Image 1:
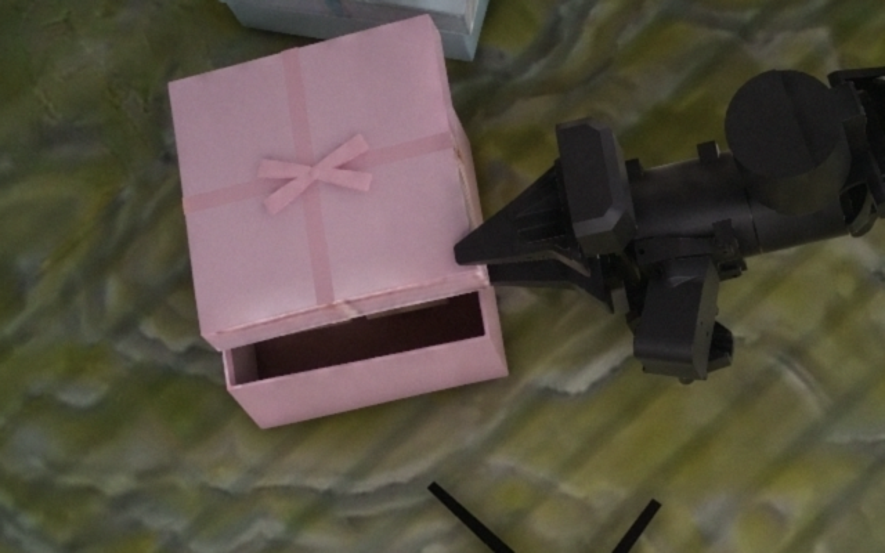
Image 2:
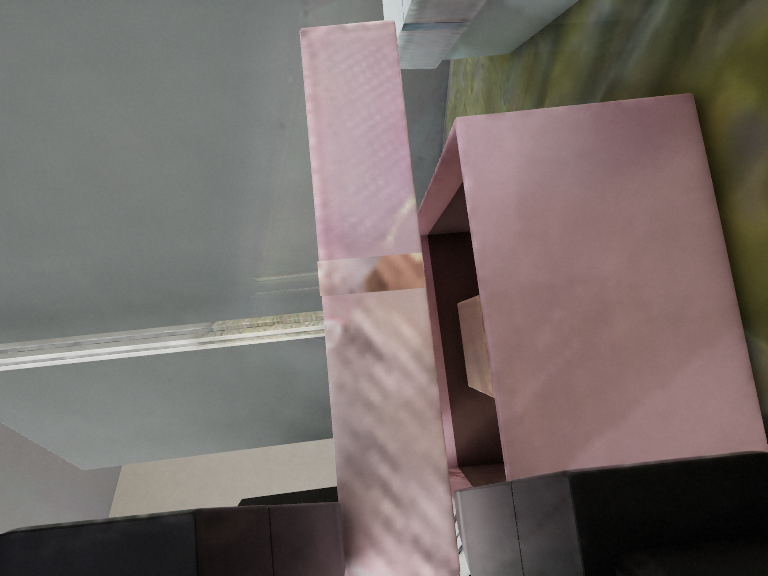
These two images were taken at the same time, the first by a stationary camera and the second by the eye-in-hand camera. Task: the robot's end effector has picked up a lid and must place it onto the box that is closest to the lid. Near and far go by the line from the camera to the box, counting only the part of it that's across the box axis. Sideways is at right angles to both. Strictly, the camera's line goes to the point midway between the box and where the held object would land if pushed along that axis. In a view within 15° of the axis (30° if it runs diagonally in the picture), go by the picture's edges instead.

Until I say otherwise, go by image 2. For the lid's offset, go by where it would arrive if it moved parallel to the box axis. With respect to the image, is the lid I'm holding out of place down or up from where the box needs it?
up

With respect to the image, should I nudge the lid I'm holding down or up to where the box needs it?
down

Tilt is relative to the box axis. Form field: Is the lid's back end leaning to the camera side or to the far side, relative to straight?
The back end leans 3.8° to the far side.

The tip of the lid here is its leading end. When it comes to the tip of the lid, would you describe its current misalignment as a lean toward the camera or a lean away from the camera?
Toward
